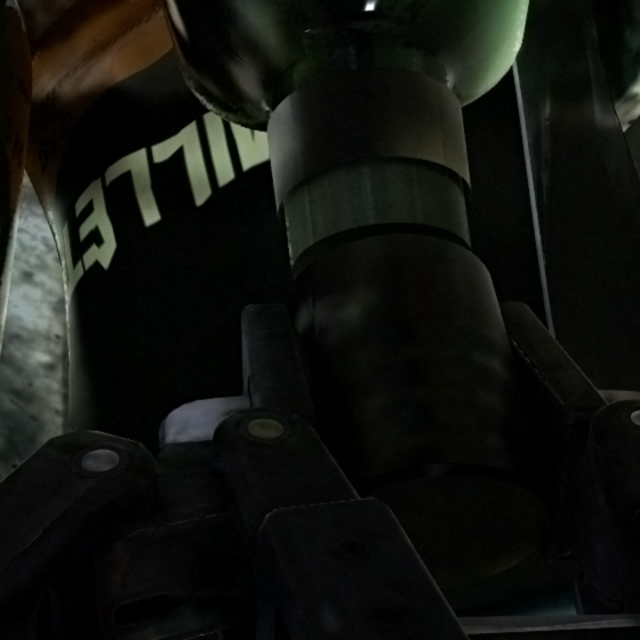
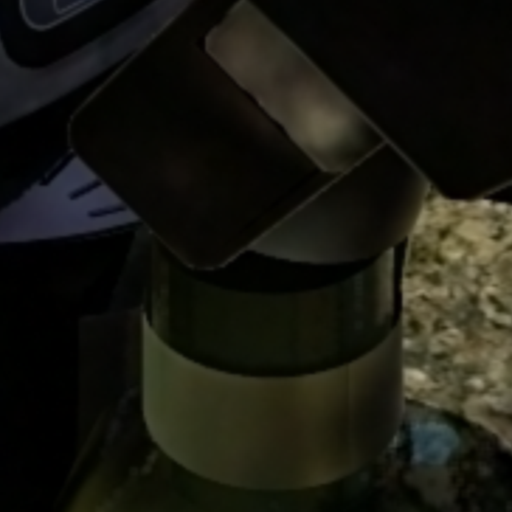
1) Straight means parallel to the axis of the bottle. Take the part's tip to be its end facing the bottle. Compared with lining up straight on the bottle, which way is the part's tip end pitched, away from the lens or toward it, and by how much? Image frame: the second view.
Away from the lens, 5°

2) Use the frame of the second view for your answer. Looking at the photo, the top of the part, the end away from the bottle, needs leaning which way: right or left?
left

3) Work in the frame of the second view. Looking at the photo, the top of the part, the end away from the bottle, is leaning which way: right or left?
right

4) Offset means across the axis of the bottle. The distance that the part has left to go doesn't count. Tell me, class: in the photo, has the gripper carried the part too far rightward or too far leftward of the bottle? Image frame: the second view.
It has carried it too far rightward.

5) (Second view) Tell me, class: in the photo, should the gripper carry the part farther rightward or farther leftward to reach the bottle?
It should carry it farther leftward.

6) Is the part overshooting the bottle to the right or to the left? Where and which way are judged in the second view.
right
